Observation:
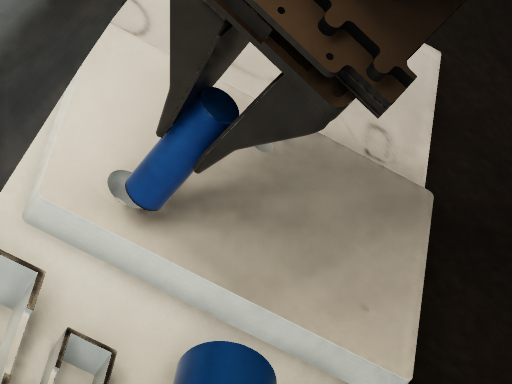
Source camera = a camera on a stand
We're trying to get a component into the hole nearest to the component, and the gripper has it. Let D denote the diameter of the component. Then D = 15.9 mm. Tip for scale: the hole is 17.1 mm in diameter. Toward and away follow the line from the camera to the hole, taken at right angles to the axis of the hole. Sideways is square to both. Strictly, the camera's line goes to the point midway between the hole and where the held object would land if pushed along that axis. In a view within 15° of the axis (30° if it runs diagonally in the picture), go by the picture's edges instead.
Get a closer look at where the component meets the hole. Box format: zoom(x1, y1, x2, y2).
zoom(70, 80, 280, 290)
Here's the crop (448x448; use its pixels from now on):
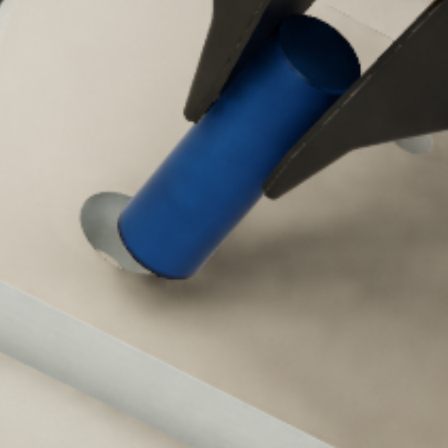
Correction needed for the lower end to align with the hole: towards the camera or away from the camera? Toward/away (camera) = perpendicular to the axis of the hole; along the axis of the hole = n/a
Away
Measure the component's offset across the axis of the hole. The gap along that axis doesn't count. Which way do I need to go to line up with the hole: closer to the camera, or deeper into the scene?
Deeper into the scene.
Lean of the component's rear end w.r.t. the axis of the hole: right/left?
Right
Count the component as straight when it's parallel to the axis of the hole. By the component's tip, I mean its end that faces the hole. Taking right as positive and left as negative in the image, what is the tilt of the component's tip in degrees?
-4°
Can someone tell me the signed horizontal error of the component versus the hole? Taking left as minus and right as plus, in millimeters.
+5.1 mm
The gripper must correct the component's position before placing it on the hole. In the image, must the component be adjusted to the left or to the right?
To the left
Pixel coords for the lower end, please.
(158, 242)
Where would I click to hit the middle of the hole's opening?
(127, 232)
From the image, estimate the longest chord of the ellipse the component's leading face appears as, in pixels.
97 px
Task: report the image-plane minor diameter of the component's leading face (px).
62 px
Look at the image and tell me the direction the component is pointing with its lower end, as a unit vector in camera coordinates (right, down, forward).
[-0.53, 0.59, 0.61]
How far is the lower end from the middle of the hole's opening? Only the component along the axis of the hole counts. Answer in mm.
9.4 mm
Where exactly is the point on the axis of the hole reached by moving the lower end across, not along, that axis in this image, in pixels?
(152, 196)
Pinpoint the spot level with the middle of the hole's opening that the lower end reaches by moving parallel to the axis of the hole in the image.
(133, 278)
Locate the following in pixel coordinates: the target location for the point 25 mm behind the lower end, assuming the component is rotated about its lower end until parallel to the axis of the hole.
(228, 144)
